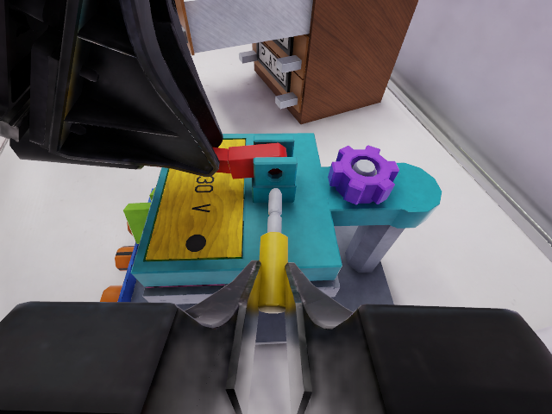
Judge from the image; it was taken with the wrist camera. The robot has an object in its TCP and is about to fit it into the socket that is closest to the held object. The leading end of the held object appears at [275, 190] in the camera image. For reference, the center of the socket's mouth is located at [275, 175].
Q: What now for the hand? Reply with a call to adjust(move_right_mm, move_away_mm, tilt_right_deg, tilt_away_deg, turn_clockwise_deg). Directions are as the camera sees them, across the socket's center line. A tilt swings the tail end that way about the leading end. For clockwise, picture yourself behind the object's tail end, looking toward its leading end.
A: adjust(0.2, -1.2, 3, -3, 0)
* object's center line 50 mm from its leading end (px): [273, 265]
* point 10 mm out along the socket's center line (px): [275, 186]
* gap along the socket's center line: 12.0 mm
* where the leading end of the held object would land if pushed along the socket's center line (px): [275, 176]
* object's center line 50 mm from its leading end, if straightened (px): [278, 263]
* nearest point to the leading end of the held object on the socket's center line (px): [275, 189]
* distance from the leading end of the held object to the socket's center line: 1.2 mm
